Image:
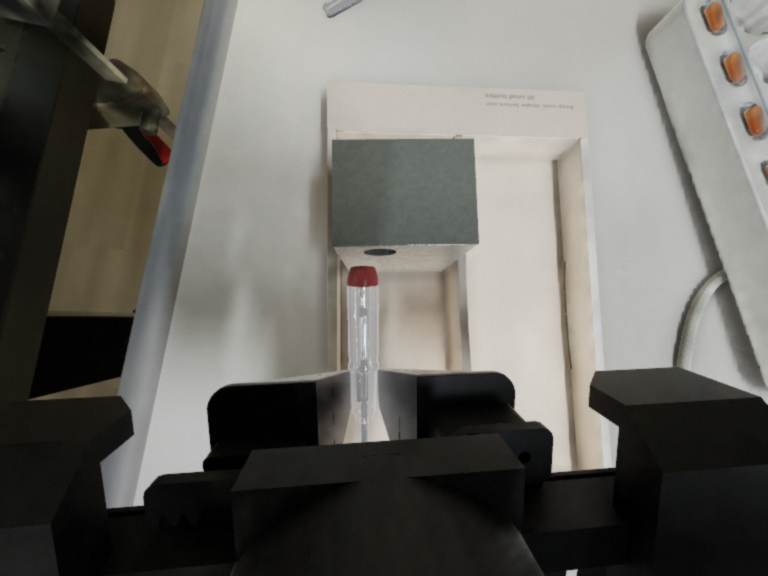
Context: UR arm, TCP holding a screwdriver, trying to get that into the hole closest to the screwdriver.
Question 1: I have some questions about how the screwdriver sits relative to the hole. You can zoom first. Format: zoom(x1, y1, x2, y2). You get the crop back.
zoom(290, 220, 470, 400)
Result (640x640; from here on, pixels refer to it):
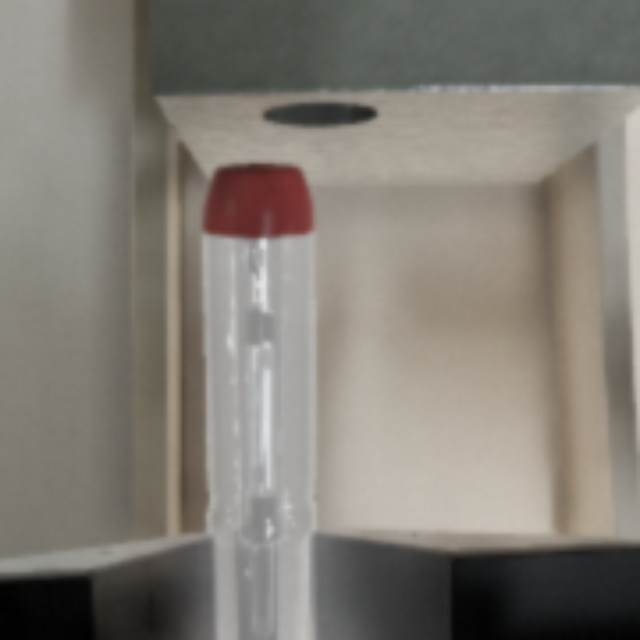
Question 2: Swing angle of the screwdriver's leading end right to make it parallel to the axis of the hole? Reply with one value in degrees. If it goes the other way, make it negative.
0
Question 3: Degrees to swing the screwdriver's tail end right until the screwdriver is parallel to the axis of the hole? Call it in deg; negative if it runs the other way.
0
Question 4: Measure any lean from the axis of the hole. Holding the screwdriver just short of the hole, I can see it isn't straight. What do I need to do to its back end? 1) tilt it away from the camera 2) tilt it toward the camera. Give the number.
2
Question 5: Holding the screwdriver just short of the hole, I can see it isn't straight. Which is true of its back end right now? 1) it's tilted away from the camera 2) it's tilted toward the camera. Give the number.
1
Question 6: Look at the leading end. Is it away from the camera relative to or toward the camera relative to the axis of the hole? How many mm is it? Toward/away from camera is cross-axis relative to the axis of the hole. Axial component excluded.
Unclear from this view: somewhere between 13.0 mm toward and 3.0 mm toward. I'd look again from closer, or from another side.
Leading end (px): [258, 166]
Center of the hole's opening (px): [320, 115]
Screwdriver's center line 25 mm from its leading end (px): [260, 348]
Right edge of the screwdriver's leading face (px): [304, 166]
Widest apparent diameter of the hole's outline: 116 px
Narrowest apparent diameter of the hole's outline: 25 px
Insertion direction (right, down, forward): [-0.02, -1.00, 0.09]
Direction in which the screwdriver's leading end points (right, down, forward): [0.00, -0.99, -0.14]
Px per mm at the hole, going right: 7.1
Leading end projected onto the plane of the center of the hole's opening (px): [257, 107]
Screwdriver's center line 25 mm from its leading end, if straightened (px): [260, 354]
